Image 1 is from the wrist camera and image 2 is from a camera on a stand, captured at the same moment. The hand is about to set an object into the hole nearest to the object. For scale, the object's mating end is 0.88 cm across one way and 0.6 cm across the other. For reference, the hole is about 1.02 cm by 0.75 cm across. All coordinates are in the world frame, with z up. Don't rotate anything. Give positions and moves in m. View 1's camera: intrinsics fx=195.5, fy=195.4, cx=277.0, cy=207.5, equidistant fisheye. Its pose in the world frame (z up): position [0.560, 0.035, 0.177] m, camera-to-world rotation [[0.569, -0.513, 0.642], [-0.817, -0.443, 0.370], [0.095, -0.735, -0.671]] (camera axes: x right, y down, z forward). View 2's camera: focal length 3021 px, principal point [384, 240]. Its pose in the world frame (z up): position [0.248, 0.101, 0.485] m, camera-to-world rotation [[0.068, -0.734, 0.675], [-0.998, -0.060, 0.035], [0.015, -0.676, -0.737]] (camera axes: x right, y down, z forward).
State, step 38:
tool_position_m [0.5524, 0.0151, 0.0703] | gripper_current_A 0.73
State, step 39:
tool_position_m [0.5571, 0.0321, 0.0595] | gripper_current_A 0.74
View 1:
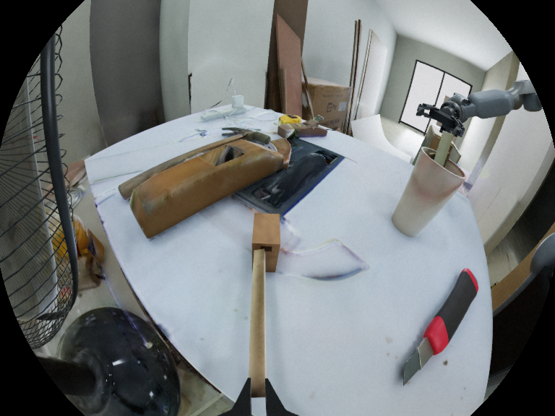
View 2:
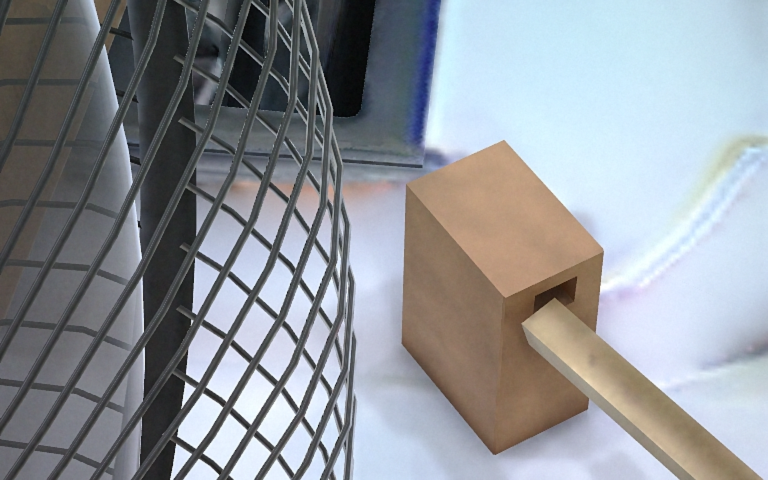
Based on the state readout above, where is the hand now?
[0.5571, 0.0321, 0.0595]
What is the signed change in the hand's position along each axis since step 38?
[0.0047, 0.0170, -0.0108]
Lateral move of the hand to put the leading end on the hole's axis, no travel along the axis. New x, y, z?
[0.5603, 0.0277, 0.0596]
